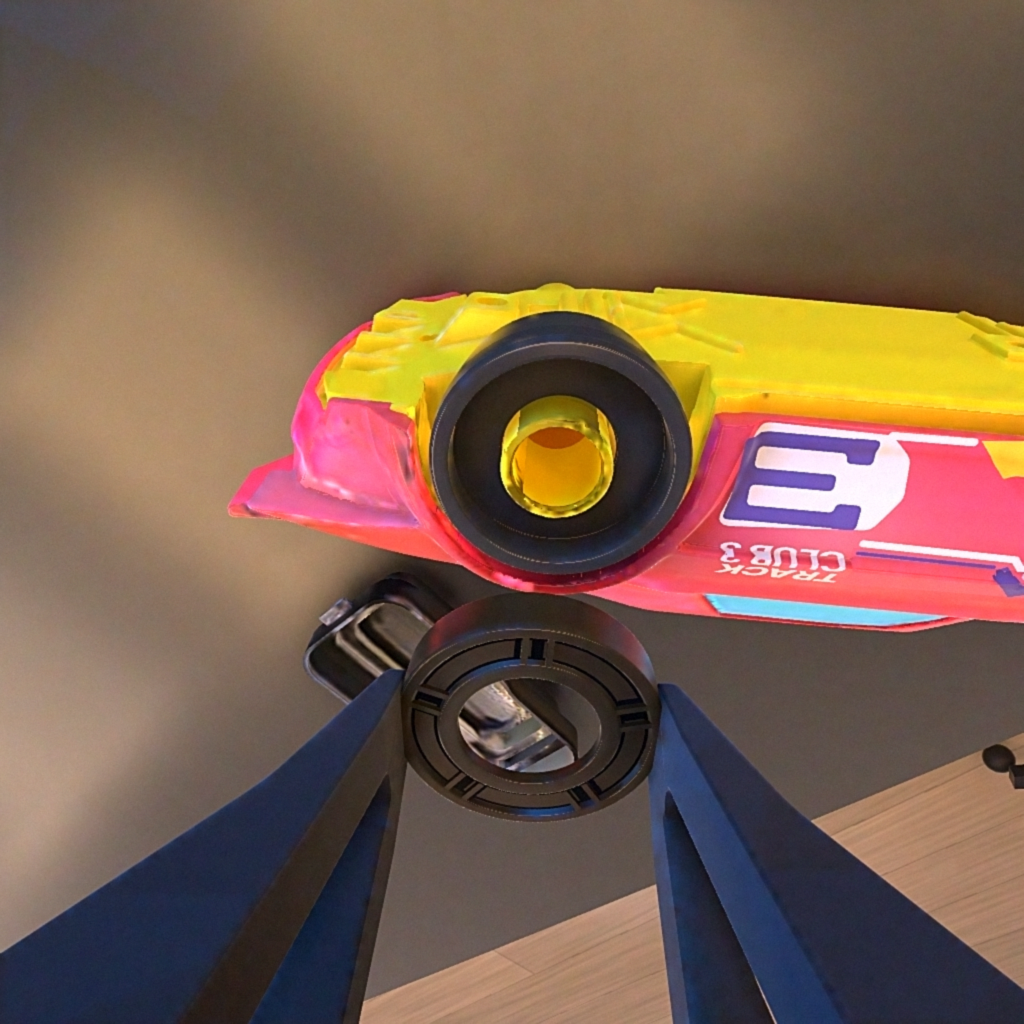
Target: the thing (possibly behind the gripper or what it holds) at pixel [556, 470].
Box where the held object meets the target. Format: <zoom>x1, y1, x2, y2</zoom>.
<zoom>290, 390, 800, 900</zoom>
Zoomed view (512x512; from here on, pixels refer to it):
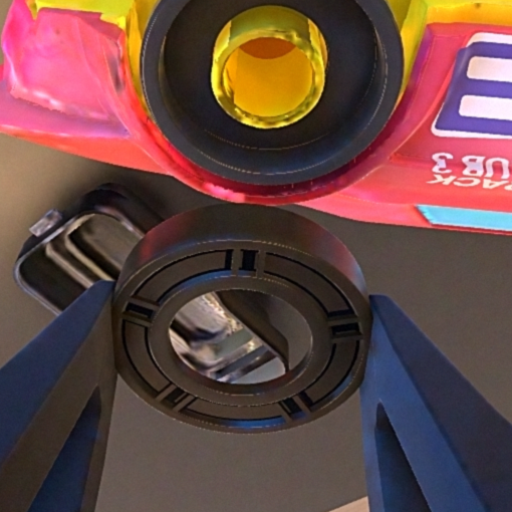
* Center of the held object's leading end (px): [241, 303]
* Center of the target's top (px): [267, 80]
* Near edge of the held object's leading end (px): [242, 201]
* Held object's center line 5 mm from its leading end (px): [240, 327]
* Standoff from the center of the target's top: 3.16 cm
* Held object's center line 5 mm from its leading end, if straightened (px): [240, 327]
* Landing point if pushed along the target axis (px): [245, 185]
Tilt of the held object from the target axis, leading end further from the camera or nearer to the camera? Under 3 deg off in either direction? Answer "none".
none
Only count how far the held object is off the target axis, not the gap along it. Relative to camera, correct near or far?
Near
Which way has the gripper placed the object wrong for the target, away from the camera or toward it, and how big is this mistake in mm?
Away from the camera, 22.6 mm.
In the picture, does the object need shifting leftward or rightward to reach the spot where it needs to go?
It needs shifting rightward.
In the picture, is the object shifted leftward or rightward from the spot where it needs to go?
It's shifted leftward.
